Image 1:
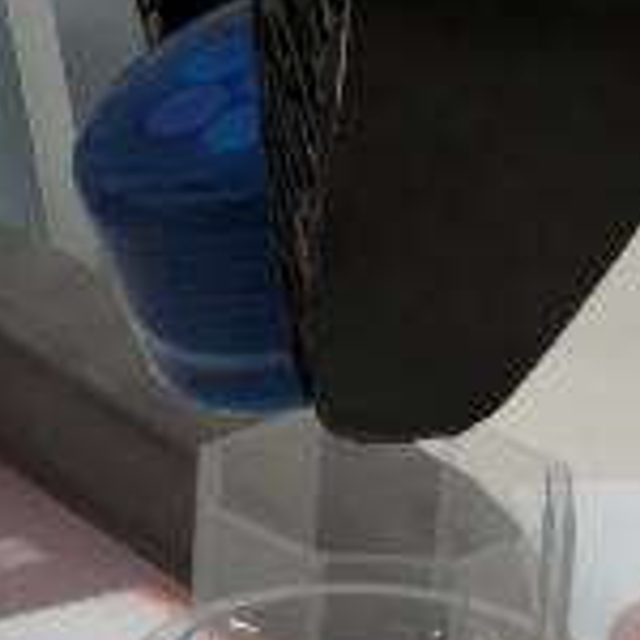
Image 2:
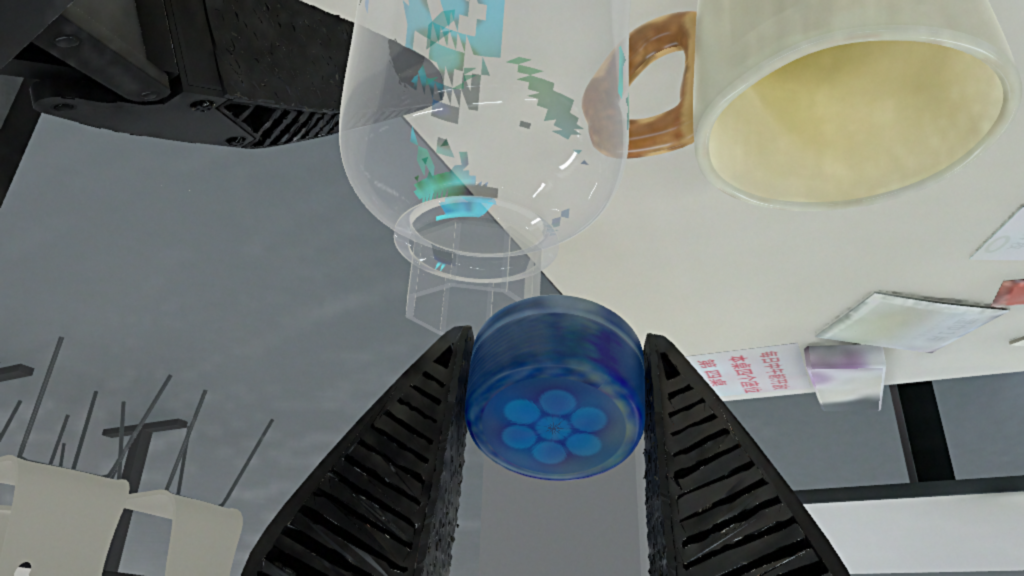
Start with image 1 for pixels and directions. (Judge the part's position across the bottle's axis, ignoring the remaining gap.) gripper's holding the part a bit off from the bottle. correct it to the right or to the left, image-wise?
to the right
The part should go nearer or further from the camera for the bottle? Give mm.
Nearer, 16.4 mm.
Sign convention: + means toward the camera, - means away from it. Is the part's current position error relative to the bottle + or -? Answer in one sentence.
The error is -.
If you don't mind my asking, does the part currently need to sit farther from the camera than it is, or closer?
closer
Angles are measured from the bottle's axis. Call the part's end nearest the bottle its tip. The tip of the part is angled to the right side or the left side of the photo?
It is angled to the right side.
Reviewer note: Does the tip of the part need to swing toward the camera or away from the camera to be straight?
The tip needs to swing 8.0° toward the camera.
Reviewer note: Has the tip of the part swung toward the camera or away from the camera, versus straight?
The tip has swung 8.0° away from the camera.
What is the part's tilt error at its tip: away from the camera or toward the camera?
The tip is off by 8.0° away from the camera.
